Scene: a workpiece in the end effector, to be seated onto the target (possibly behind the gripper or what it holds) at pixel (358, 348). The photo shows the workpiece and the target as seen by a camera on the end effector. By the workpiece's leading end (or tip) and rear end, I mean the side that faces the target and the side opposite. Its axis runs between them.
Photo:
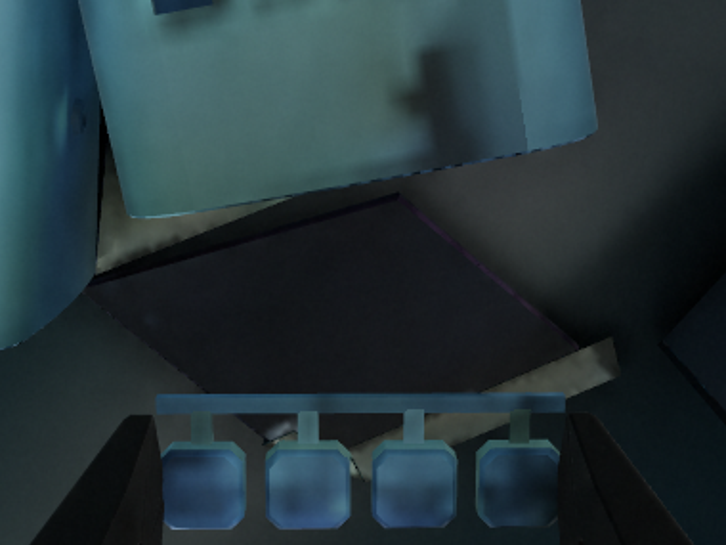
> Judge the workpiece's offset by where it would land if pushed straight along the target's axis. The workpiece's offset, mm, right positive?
1 mm

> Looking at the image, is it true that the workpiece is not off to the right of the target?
No

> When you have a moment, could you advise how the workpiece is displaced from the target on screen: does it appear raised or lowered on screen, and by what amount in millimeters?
Raised, 14 mm
